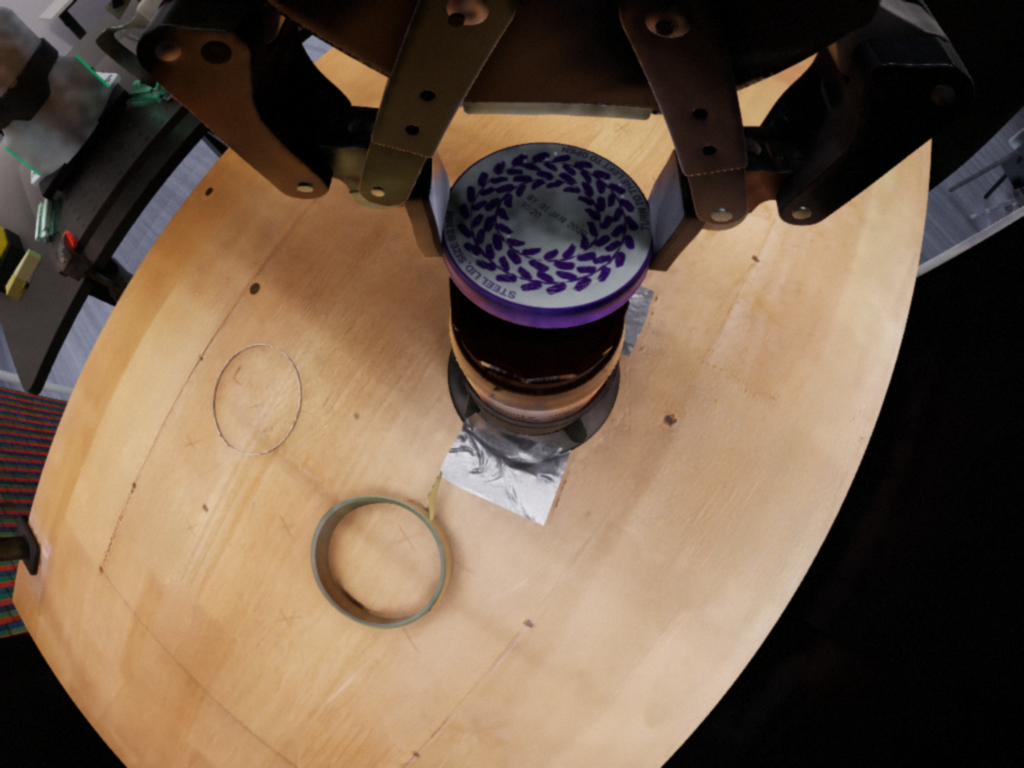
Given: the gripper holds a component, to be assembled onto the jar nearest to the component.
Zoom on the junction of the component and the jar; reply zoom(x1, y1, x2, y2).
zoom(290, 120, 730, 560)
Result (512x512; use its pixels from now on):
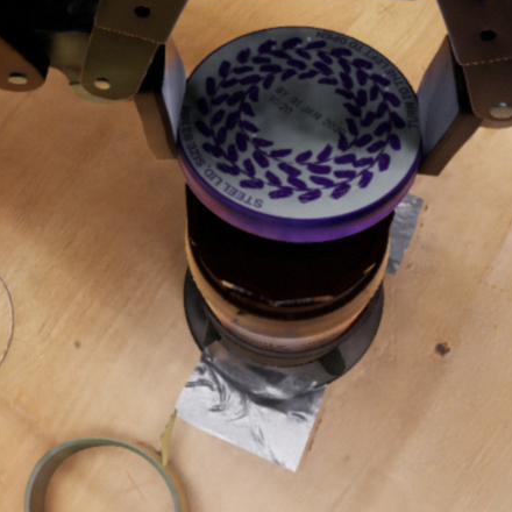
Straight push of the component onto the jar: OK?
Not yet. Swing the component's upper end 6.3° to the near side, pivoting on its bottom. Move the component 2 mm left and 15 mm to the near side. Then push it straight on.
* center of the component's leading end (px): (299, 130)
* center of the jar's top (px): (289, 197)
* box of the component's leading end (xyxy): [175, 44, 420, 243]
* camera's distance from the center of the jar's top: 14.9 cm
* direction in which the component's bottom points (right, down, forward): [0.02, 0.28, 0.96]
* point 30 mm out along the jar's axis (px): (291, 148)
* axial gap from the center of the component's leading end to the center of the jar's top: 13 mm
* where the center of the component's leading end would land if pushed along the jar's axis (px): (297, 151)
